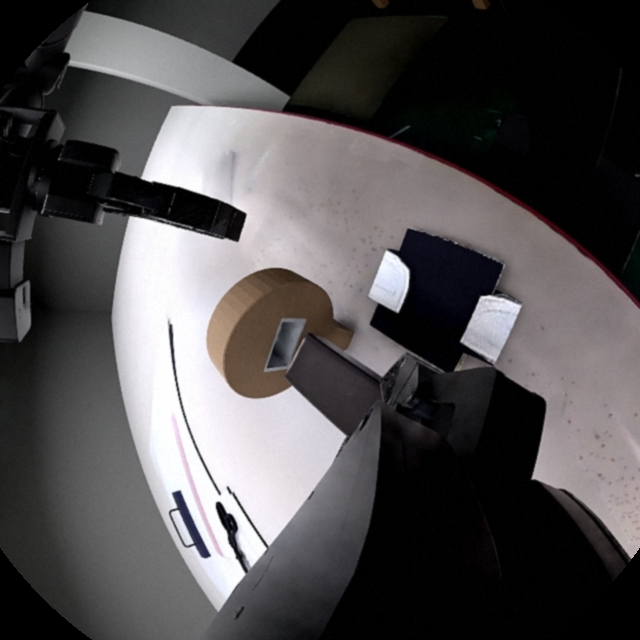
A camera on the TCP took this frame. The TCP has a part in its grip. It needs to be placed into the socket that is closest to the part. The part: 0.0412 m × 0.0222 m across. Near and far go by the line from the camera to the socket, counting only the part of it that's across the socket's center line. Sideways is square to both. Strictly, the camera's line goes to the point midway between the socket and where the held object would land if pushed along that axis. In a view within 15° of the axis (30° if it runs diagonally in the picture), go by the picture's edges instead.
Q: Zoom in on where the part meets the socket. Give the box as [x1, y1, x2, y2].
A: [250, 290, 400, 440]
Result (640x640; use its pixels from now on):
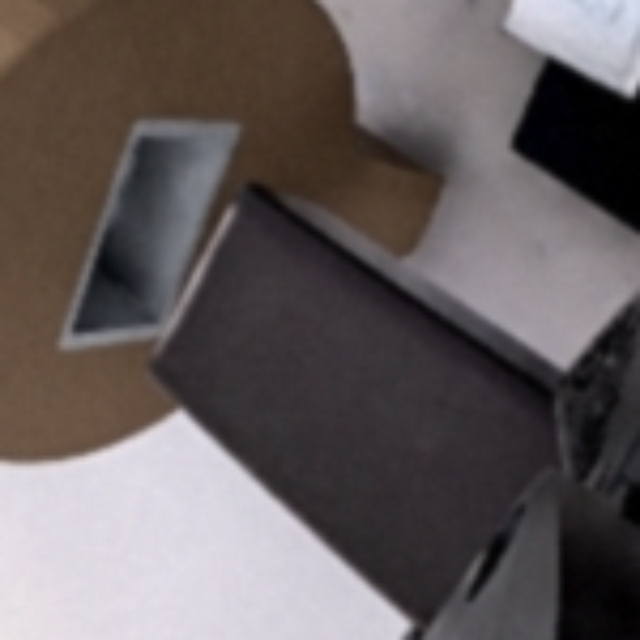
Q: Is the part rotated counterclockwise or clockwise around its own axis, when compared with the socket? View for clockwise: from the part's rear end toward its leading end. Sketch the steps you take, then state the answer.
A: Across its leading end, its midline runs from [181, 378] to [281, 190]
Matched to the socket, that would run from [199, 379] to [264, 187]
So it's rolled about 13° clockwise
Answer: Clockwise
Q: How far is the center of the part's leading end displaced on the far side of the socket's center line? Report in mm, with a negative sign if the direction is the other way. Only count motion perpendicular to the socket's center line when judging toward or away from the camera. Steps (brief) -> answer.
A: Leading end at [230, 286], socket at [149, 237]
Gap along the axis ≈ 15.8 mm
Pushed straight in, it lands at [179, 243]
Its miss has a component of 26.7 px to the far side
Scale that way ≈ 3.2 px/mm
Offset = 26.7 / 3.2 = 8.3 mm
Answer: 8.3
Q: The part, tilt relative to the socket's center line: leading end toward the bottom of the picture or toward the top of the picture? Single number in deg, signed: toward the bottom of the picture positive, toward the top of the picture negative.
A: 0
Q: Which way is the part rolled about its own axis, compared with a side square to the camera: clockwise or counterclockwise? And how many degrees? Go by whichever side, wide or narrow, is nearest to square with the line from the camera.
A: Counterclockwise, 17 degrees
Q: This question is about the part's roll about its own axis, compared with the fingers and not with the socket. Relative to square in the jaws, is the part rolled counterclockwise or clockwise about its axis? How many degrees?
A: 0 degrees
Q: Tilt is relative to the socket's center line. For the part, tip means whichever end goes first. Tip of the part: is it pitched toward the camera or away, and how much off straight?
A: Away, 7°
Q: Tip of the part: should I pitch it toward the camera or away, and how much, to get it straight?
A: Toward, 7°
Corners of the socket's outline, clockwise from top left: [137, 136], [230, 138], [159, 324], [69, 335]
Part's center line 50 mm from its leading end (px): [413, 433]
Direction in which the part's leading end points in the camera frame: [-0.62, -0.39, 0.68]
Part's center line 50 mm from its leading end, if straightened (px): [423, 445]
